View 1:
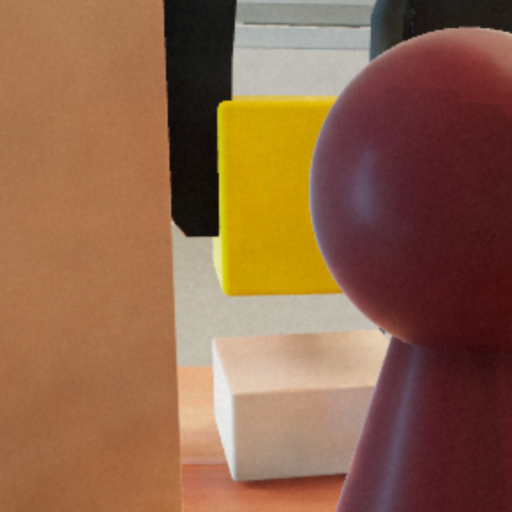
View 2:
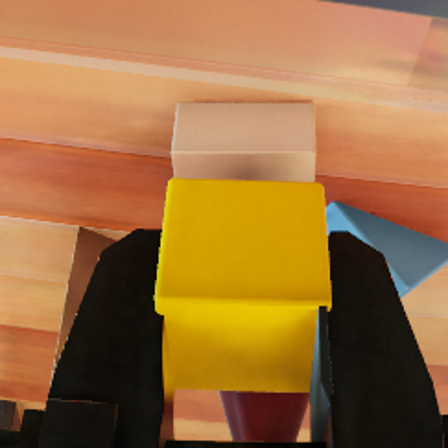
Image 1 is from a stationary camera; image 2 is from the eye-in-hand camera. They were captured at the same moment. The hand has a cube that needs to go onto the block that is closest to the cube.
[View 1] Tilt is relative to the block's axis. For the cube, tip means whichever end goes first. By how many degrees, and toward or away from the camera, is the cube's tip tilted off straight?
6 degrees, toward the camera.
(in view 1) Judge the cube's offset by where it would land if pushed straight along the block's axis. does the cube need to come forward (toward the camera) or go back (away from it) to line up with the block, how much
forward, 4.9 mm
